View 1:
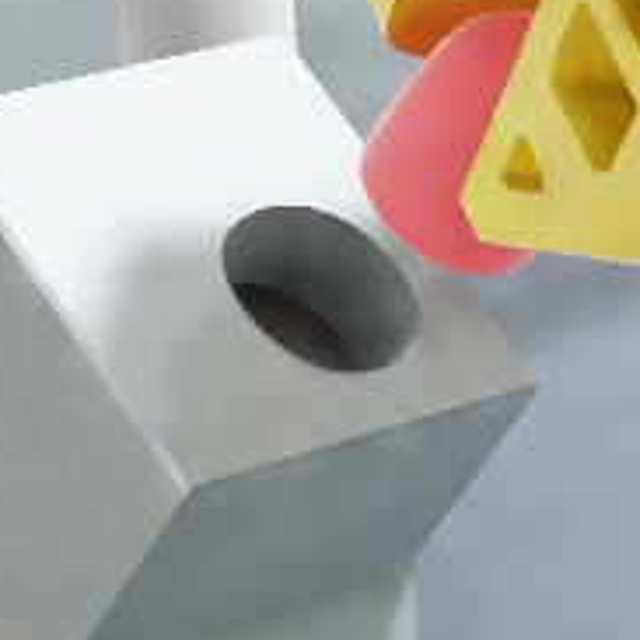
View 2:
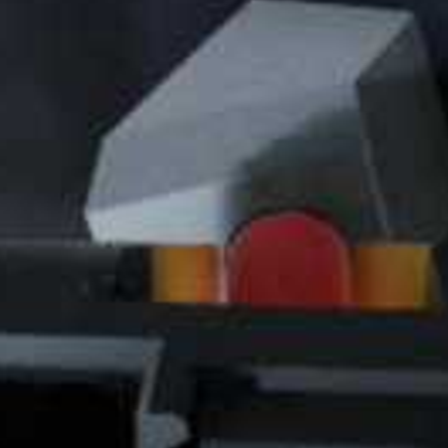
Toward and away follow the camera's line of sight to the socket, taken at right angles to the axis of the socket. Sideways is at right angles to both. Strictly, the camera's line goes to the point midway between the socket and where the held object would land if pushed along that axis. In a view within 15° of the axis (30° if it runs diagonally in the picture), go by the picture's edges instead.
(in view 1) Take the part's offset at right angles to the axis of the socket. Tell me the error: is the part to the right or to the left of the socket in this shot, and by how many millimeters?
To the right, 4.5 millimeters

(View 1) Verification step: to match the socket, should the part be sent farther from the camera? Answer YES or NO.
NO

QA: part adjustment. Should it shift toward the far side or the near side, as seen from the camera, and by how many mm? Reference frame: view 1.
Near side, 4.6 mm
